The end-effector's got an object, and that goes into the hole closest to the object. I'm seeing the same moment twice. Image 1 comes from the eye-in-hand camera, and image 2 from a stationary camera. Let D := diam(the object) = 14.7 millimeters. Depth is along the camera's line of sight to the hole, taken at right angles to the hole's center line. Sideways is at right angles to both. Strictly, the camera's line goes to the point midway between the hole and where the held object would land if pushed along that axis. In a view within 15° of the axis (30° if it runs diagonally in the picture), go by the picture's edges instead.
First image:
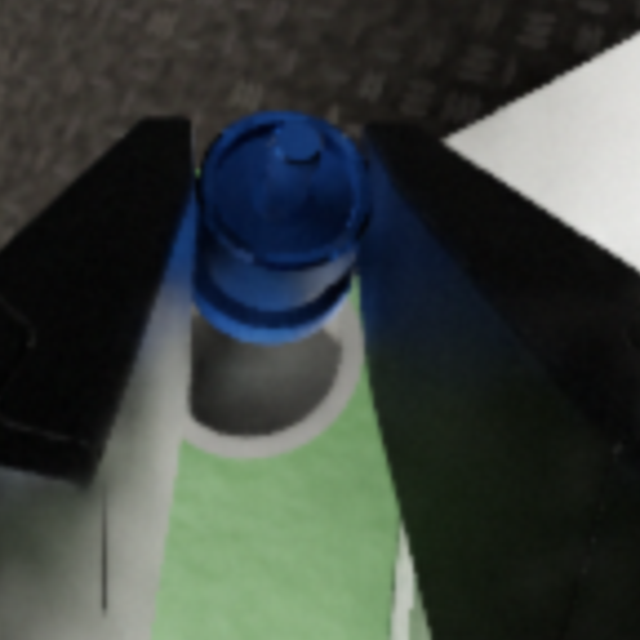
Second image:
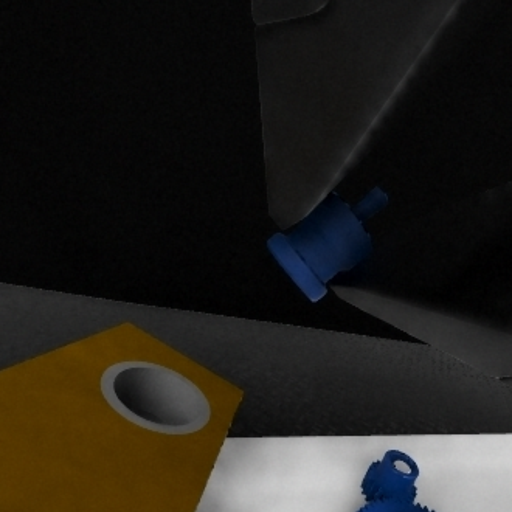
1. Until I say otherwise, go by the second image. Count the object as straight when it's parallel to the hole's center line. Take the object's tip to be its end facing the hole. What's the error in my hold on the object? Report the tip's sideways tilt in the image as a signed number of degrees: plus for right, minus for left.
-15°

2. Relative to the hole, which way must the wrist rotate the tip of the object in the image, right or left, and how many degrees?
Right, 15 degrees

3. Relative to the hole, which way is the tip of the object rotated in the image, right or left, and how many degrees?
Left, 15 degrees

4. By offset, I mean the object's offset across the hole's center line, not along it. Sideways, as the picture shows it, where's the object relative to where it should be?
Too far right

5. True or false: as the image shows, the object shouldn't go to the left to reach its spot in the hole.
False

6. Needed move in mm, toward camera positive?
-8 mm

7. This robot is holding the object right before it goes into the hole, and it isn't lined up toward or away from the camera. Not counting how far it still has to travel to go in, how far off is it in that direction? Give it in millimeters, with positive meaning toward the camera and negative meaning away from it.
+8 mm

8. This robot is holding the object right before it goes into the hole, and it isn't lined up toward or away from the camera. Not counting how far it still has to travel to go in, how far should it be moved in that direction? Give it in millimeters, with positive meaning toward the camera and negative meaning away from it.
-8 mm
